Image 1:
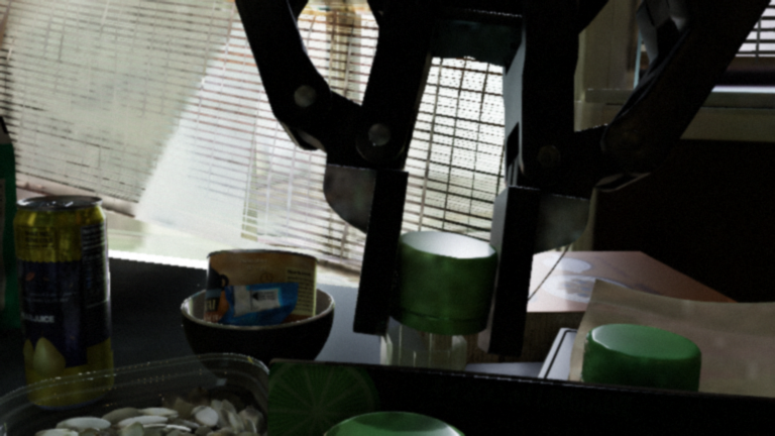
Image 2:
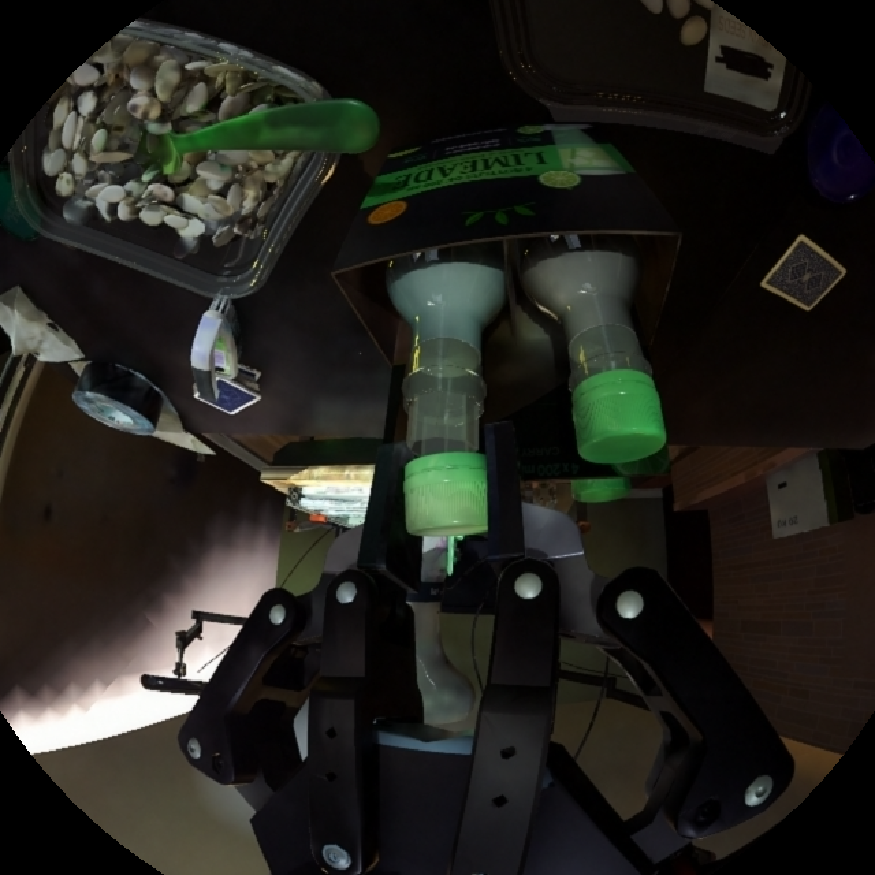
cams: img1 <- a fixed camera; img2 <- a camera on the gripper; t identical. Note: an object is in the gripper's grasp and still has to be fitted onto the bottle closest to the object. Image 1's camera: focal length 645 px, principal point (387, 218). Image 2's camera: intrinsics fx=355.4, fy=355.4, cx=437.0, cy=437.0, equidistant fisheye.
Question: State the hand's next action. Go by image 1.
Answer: Tilt the object's back end 5 deg left and 2 deg to the far side, pivoting on its leading end. Shift the object 3.1 mm left. Then slide it straight on.
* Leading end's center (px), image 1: (437, 314)
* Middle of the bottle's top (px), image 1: (423, 337)
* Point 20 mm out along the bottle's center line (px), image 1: (427, 256)
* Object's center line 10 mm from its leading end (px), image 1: (443, 275)
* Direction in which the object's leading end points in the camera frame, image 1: [-0.12, 0.97, 0.22]
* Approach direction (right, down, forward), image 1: [-0.03, 0.98, 0.18]
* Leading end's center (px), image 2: (450, 466)
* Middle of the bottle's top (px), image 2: (441, 449)
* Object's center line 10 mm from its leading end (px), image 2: (452, 502)
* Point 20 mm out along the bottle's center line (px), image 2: (438, 519)
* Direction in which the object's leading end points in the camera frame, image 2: [-0.05, -0.93, 0.37]
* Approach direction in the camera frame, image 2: [0.05, -0.92, 0.38]
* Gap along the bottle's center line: 5.6 mm
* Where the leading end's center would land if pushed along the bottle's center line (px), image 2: (451, 447)
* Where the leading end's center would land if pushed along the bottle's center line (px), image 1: (436, 336)
